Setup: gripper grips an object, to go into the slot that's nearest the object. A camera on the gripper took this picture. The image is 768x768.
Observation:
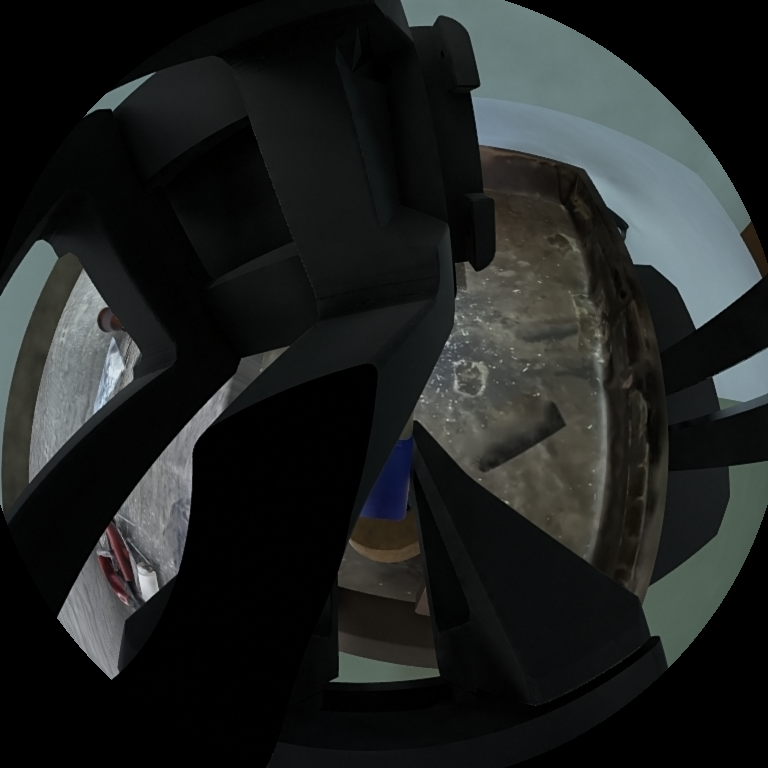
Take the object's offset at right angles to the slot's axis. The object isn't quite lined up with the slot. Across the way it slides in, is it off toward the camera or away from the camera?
toward

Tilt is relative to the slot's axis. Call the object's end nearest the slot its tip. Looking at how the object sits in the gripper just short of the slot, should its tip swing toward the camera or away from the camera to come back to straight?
Its tip should swing 8° toward the camera.

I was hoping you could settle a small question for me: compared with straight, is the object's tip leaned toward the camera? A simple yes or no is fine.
No

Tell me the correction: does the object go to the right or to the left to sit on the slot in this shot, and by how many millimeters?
To the right, 4.7 millimeters

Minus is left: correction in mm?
4.7 mm

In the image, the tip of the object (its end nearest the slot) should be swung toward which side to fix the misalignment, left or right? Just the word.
right

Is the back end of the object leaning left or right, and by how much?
Right, 4°

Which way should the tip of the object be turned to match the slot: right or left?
Right

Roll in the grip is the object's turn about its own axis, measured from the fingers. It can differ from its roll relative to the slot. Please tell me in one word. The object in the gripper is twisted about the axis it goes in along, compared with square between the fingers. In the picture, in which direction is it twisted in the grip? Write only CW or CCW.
CW

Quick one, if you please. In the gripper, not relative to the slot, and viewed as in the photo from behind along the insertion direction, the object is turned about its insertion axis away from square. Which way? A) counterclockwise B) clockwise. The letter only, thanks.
B

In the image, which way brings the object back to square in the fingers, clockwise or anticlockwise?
anticlockwise

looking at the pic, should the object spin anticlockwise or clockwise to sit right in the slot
anticlockwise
